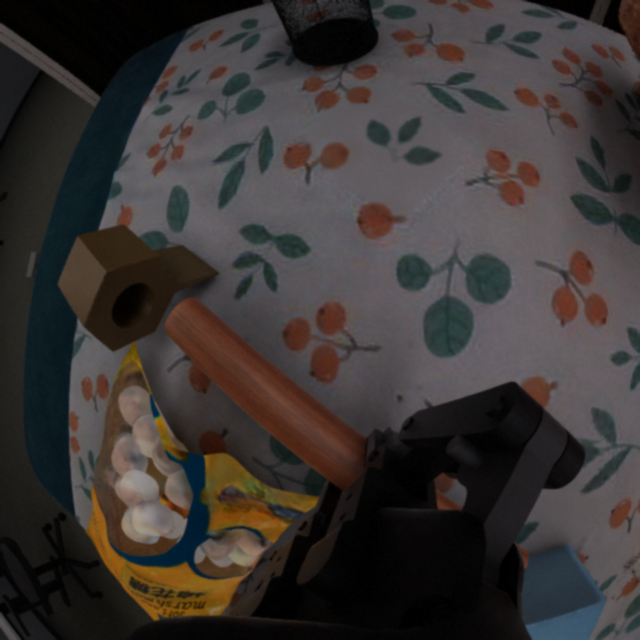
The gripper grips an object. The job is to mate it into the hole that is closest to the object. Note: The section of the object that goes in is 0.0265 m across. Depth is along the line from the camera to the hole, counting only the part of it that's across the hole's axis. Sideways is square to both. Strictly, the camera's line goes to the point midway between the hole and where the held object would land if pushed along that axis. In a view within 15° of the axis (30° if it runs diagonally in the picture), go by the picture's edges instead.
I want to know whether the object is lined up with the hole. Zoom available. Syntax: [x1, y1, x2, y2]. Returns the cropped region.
[70, 190, 360, 480]
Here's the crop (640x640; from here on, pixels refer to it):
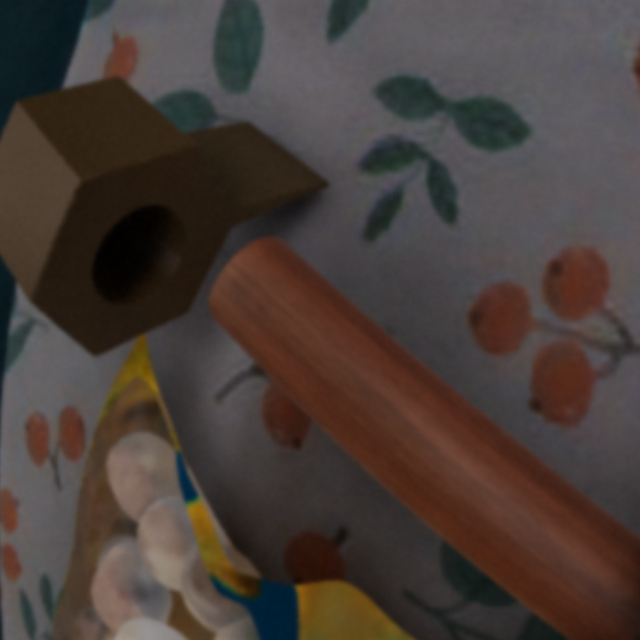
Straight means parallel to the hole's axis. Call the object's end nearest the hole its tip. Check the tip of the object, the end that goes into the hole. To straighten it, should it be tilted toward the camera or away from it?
Away from it
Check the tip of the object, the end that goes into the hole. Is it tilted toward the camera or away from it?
Toward the camera
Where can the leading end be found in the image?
(248, 278)
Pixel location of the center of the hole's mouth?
(140, 256)
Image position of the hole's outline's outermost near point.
(111, 227)
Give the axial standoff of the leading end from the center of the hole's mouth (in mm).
34.6 mm
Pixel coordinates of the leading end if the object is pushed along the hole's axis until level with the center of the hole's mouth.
(175, 208)
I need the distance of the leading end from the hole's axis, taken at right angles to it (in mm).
16.4 mm
